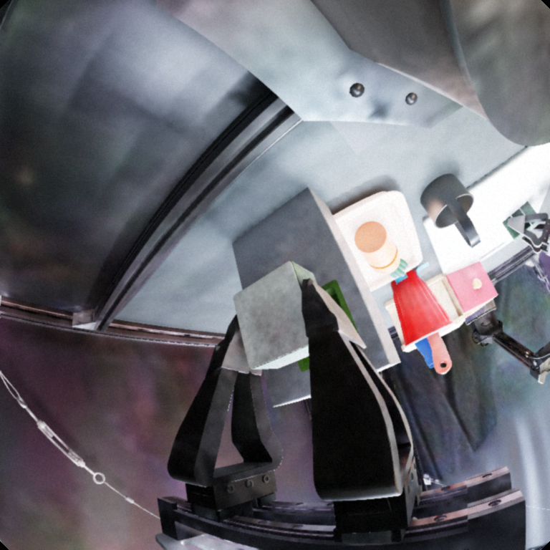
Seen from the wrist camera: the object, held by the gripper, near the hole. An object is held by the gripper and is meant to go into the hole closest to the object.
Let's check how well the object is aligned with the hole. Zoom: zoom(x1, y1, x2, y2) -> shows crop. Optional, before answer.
zoom(240, 220, 450, 430)
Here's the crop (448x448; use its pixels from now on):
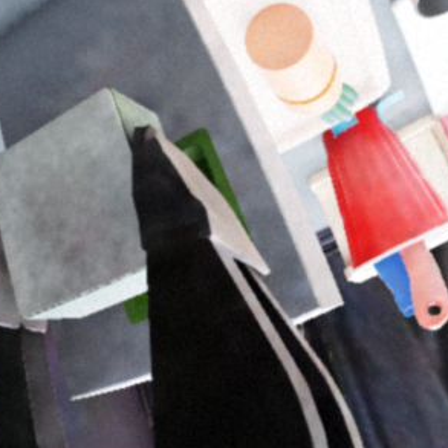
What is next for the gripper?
Shift the object 6.9 mm away from the viewer. Then slide it straight in.
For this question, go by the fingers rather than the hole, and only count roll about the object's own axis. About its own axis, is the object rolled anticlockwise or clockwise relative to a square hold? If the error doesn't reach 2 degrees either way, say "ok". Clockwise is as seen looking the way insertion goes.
anticlockwise
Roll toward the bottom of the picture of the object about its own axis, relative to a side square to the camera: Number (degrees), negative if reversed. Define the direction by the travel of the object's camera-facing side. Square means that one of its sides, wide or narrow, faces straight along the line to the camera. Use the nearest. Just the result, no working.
-34.5
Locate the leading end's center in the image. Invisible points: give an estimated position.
(117,217)
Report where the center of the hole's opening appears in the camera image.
(168,227)
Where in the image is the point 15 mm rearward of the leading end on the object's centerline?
(80,209)
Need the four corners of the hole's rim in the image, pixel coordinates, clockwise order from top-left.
(100,196), (199,141), (247,261), (136,310)
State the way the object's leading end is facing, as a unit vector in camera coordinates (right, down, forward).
[0.59, 0.26, 0.77]
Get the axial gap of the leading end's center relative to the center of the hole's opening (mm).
39.2
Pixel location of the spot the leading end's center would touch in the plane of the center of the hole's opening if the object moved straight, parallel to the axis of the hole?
(188,232)
